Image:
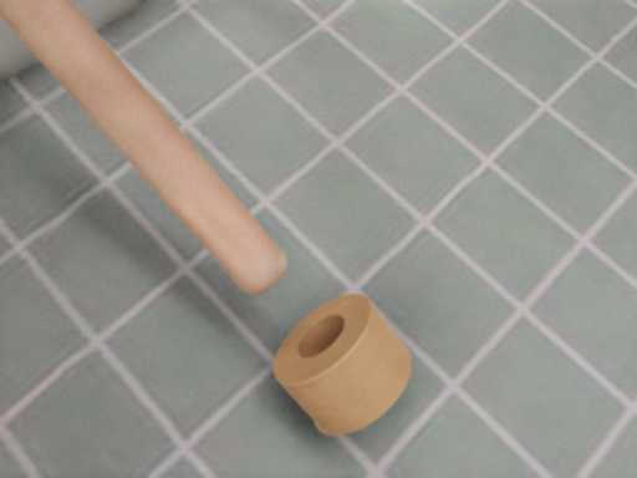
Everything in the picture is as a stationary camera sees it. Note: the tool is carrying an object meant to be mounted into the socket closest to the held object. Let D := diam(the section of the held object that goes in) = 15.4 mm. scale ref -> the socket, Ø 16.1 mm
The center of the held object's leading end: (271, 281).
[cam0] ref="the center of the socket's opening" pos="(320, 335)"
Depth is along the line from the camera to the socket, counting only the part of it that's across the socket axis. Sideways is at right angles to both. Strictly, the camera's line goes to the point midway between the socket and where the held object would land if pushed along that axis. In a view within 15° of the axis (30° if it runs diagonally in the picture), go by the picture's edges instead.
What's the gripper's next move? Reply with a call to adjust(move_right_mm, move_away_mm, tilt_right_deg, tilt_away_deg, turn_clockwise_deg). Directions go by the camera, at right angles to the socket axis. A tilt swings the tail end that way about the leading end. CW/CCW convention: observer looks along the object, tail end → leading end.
adjust(0.7, -5.7, 1, -6, 0)

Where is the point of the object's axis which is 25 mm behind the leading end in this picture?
(212, 213)

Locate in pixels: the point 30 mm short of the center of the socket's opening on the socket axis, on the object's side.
(254, 257)

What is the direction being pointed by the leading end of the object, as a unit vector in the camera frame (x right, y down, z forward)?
[0.62, 0.75, 0.22]

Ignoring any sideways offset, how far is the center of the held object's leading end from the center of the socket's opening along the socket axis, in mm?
20 mm

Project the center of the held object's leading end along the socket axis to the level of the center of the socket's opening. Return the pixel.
(313, 330)
